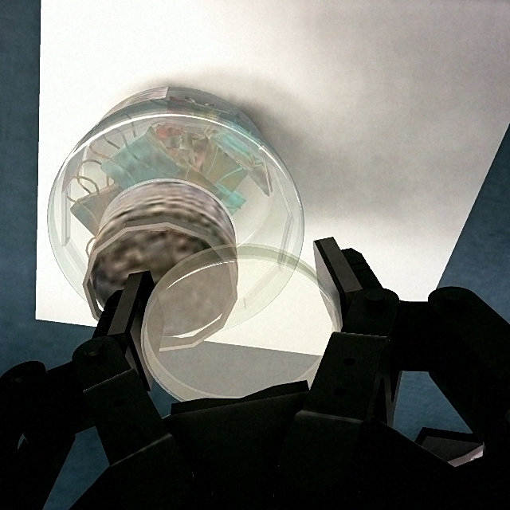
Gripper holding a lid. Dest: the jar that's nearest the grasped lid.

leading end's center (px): (240, 327)
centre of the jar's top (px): (161, 291)
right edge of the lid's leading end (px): (334, 329)
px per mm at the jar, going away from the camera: 2.5
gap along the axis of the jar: 22.6 mm
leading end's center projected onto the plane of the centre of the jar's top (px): (237, 288)
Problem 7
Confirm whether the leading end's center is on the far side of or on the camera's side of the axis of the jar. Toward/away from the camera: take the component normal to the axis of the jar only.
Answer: camera's side
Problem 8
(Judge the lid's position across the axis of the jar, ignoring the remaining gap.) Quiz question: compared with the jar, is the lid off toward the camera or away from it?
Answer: Toward it
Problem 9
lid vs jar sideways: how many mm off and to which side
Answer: 25.8 mm, right
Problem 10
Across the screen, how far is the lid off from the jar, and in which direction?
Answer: 25.8 mm to the right
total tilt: 0°
